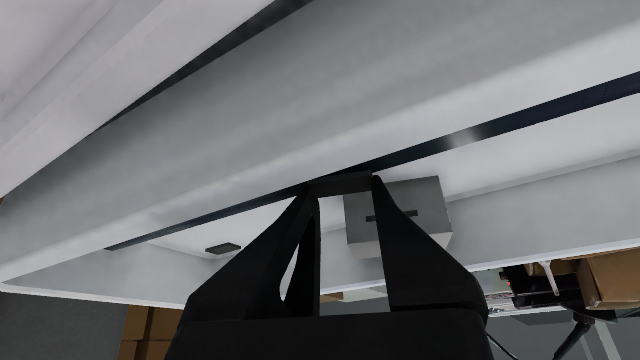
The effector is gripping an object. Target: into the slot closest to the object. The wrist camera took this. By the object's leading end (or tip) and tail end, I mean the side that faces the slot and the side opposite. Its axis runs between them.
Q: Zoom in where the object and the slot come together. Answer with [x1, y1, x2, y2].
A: [270, 80, 450, 260]
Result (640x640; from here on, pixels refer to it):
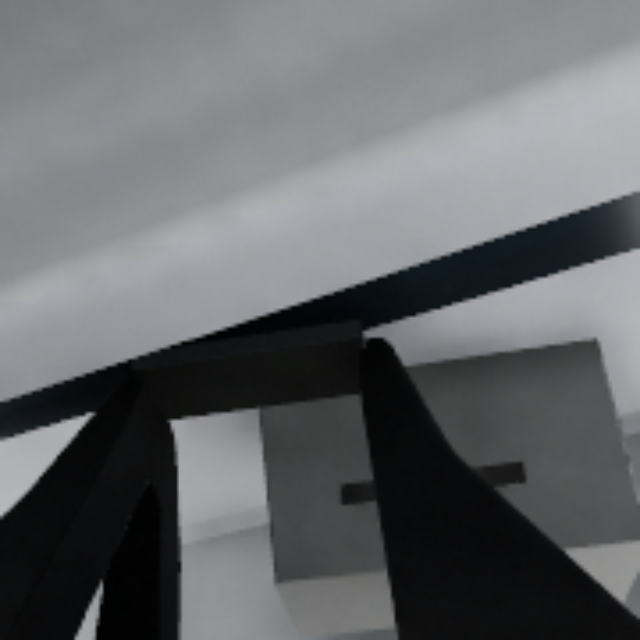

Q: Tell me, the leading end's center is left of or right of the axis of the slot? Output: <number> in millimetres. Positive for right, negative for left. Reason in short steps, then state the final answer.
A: Leading end at (265, 398), slot at (430, 483)
Gap along the axis ≈ 38.7 mm
Pushed straight in, it lands at (300, 502)
Its miss has a component of 130.7 px left
Scale that way ≈ 6.38 px/mm
Offset = 130.7 / 6.38 = 20.5 mm
Answer: -20.5

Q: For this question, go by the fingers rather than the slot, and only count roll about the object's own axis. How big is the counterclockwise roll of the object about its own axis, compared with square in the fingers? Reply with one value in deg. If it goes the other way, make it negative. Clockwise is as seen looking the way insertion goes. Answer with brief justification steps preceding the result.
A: Across its leading end, its midline runs from (161, 413) to (373, 383)
Square in the fingers, that would run from (161, 412) to (373, 384)
So it's rolled about 1° counterclockwise
Answer: 1

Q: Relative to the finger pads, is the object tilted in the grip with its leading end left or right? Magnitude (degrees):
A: left, 1°

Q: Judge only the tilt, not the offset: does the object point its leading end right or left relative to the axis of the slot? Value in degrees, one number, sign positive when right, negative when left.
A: 1

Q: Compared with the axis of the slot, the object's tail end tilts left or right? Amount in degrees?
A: left, 1°
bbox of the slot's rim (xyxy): [337, 461, 527, 505]
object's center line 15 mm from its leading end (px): (244, 345)
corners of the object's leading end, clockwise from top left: (161, 404), (372, 374), (374, 392), (162, 422)
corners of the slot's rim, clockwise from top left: (337, 485), (522, 461), (527, 482), (339, 505)
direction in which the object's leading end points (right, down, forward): [0.23, 0.46, 0.86]
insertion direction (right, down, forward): [0.21, 0.46, 0.86]
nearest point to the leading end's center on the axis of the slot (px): (424, 373)
